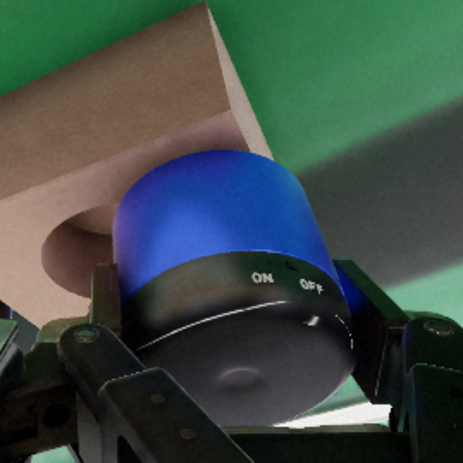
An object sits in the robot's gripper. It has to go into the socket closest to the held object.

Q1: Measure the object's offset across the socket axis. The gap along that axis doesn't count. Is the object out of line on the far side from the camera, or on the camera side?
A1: On the camera side, 20.1 mm.

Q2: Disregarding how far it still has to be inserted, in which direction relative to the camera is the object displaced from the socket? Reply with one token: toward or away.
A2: toward

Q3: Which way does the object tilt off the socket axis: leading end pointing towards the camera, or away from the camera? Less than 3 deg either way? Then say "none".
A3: Away

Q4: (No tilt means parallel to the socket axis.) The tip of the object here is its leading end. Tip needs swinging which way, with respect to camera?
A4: Toward the camera.
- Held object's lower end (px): [209, 227]
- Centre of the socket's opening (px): [128, 258]
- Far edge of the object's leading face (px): [211, 289]
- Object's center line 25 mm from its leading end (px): [221, 289]
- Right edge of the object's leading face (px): [307, 215]
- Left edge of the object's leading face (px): [113, 238]
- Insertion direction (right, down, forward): [-0.03, -0.80, 0.60]
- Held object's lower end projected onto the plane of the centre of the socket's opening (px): [206, 212]
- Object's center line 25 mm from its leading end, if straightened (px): [221, 297]
